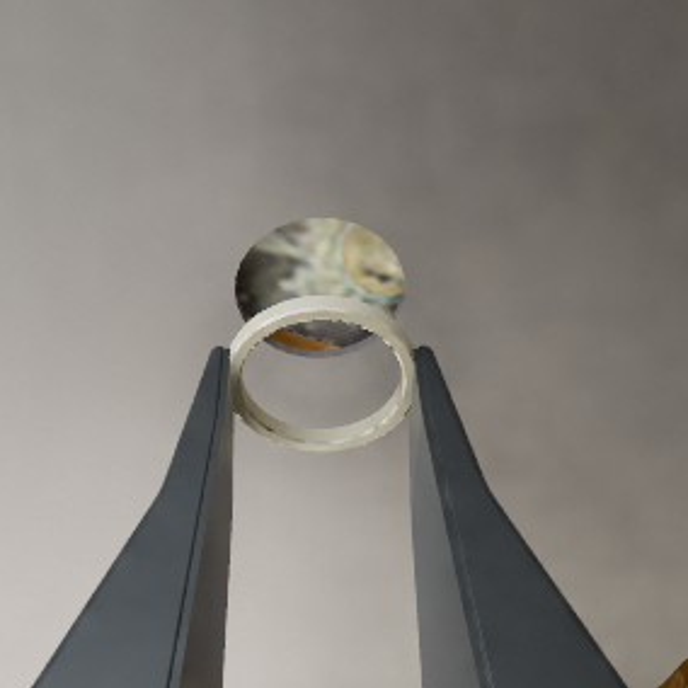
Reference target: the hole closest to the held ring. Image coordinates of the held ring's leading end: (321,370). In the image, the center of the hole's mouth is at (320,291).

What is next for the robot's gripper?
It's lined up and straight, so push it straight in.
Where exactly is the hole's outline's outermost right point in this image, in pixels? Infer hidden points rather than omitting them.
(405,288)
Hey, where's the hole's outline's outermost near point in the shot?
(317,217)
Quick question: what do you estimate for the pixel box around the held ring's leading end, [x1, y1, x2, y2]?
[226, 294, 416, 438]
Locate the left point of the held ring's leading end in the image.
(226,372)
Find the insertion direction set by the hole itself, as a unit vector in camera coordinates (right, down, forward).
[0.00, -0.52, 0.86]
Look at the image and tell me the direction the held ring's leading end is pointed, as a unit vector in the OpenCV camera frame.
[0.00, -0.55, 0.84]
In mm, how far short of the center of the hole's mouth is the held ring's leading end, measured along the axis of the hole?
22 mm
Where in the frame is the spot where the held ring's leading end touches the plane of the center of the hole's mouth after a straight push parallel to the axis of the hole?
(319,292)
